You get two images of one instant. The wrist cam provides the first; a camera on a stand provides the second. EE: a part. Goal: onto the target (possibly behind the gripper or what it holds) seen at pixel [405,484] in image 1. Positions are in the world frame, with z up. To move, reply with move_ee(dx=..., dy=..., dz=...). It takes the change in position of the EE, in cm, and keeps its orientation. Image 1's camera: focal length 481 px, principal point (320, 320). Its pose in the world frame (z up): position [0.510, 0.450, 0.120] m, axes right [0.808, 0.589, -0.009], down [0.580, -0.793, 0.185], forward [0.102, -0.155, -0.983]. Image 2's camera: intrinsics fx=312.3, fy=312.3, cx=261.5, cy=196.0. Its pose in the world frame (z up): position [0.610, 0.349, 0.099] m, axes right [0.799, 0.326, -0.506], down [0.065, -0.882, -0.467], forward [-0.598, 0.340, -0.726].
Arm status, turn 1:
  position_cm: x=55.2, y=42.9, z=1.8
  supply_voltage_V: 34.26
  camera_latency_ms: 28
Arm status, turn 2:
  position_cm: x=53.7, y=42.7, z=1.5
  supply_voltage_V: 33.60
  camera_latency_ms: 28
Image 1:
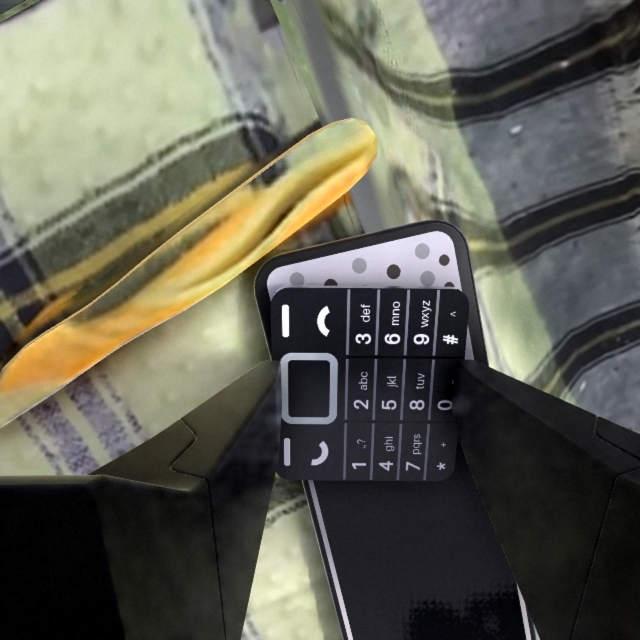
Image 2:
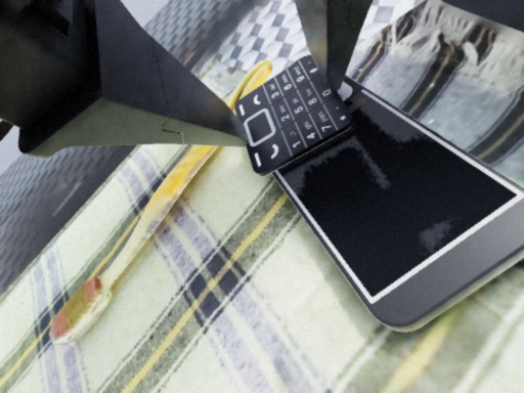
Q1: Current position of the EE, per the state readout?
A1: x=53.7, y=42.7, z=1.5
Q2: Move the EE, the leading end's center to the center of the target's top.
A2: move_ee(dx=2.4, dy=-1.5, dz=-0.3)
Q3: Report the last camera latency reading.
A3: 28 ms
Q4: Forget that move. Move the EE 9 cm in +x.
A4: move_ee(dx=9.0, dy=0.0, dz=0.0)
